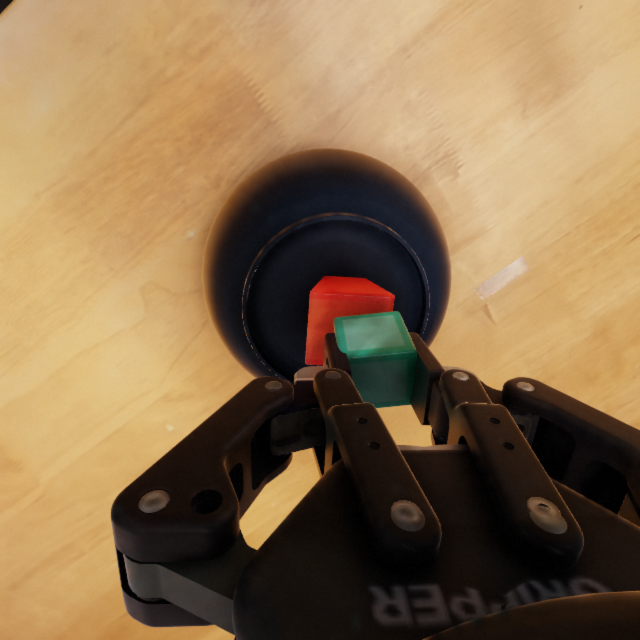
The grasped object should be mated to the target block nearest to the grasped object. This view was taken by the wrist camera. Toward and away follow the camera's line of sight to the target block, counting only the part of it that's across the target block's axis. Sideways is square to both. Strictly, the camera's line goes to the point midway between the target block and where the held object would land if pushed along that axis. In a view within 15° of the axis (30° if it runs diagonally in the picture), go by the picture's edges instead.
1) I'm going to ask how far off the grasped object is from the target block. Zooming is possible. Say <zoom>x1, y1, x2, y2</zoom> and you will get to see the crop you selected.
<zoom>300, 220, 500, 420</zoom>
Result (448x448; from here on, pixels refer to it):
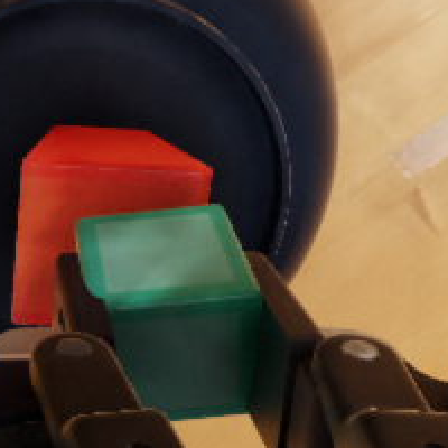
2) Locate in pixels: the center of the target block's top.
(110, 249)
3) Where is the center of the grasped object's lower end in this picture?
(150, 267)
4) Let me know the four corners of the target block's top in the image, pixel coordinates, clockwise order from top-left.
(23, 159), (214, 168), (189, 332), (11, 326)
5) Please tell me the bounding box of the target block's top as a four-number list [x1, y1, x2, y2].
[11, 159, 214, 332]
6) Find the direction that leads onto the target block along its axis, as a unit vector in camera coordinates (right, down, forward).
[-0.07, -0.36, 0.93]
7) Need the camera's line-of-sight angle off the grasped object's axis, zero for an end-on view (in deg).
35
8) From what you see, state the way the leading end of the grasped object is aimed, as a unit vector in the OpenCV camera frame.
[-0.05, -0.52, 0.85]
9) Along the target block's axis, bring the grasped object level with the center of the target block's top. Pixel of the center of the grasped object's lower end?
(137, 240)
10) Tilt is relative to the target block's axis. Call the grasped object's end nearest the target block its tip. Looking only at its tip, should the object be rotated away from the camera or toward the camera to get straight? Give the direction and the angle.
Away from the camera, 9°
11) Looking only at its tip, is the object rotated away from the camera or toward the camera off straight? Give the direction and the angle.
Toward the camera, 9°
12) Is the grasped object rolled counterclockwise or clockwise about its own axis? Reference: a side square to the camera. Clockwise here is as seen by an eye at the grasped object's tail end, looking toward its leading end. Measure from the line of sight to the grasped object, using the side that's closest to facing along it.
clockwise
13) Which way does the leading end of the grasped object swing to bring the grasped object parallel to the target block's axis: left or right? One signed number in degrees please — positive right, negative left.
-5
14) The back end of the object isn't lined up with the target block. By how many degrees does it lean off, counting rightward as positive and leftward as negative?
-5°
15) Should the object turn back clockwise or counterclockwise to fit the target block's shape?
clockwise
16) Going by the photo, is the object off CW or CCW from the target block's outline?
It's off 10° CCW.
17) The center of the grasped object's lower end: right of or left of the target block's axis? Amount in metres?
0.0062 m right
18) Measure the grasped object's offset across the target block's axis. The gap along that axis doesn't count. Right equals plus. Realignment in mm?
-6.2 mm
